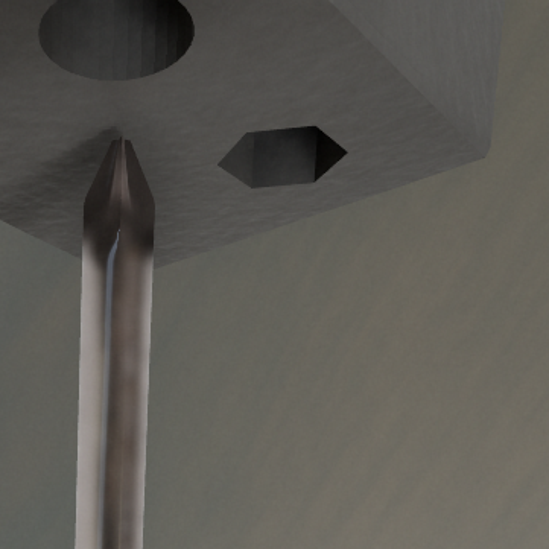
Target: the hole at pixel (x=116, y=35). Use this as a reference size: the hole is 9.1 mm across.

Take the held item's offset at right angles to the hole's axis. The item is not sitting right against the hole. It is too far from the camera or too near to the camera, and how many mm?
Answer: Too far from the camera, by 9 mm.

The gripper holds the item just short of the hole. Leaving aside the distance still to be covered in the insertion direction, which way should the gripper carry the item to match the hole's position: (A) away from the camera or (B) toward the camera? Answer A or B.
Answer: B

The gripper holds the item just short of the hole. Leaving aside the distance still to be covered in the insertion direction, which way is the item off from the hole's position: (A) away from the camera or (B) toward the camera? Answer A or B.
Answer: A
